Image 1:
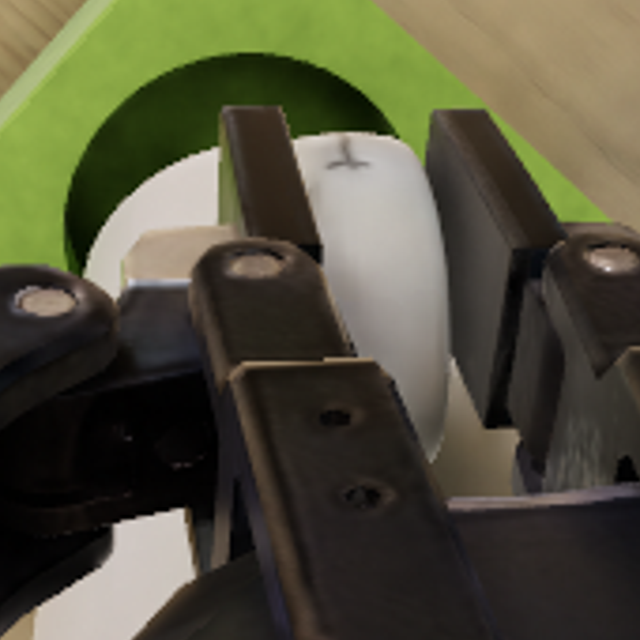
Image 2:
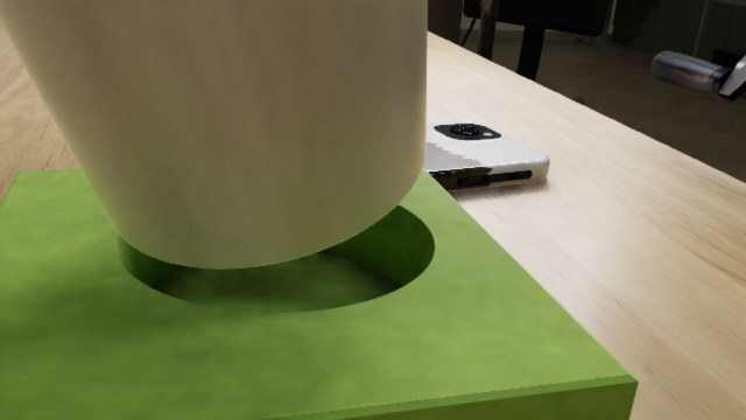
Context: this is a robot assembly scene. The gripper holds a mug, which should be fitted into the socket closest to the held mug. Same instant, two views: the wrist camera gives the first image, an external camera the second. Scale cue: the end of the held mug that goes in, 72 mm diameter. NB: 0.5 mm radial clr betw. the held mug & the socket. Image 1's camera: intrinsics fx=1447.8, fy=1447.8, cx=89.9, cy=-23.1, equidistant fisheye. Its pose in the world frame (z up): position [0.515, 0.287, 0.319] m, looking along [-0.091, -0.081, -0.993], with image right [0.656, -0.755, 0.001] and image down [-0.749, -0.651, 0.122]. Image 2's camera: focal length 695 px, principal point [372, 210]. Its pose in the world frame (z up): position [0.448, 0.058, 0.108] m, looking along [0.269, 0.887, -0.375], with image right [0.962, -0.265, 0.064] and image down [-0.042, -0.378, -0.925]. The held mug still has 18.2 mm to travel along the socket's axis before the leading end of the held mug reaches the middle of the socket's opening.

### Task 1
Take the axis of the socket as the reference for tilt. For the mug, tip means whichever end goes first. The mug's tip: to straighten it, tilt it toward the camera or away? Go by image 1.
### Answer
Away, by 17°.
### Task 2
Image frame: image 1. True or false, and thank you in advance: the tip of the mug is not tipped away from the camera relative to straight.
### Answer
True
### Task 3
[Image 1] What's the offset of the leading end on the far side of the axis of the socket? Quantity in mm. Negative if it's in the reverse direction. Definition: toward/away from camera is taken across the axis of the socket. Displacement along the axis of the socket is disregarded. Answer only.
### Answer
6.4
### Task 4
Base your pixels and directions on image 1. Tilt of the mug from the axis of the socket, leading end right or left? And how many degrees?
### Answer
right, 7°
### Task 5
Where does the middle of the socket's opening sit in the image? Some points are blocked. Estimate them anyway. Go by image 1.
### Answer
[244, 230]
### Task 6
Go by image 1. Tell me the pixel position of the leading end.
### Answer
[262, 288]
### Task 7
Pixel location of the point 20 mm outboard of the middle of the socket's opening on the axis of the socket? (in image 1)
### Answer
[255, 261]
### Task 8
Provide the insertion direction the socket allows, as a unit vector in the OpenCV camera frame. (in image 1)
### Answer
[0.00, -0.12, 0.99]
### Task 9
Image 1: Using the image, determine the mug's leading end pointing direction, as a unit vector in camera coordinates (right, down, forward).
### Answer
[0.01, -0.42, 0.91]
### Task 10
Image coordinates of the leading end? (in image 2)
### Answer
[269, 167]
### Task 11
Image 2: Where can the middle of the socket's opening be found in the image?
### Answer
[280, 232]
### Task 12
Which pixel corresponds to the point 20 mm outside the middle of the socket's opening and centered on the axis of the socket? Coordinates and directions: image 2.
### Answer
[281, 151]
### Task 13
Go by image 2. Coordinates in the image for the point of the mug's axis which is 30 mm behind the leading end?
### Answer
[236, 37]
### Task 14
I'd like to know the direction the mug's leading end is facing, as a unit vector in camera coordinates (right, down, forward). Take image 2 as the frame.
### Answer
[0.12, 0.80, 0.59]
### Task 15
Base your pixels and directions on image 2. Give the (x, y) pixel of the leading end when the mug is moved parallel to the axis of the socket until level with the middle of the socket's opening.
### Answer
[268, 243]
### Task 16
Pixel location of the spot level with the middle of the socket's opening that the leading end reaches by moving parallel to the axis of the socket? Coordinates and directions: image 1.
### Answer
[252, 259]
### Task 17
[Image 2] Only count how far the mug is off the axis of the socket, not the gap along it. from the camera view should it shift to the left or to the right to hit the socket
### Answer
to the right
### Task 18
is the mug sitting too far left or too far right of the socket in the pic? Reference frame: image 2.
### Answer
too far left
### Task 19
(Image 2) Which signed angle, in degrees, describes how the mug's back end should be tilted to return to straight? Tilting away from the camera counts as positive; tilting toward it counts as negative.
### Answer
+13°
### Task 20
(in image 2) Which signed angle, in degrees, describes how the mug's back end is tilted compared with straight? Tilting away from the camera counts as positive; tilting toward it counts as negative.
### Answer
-13°
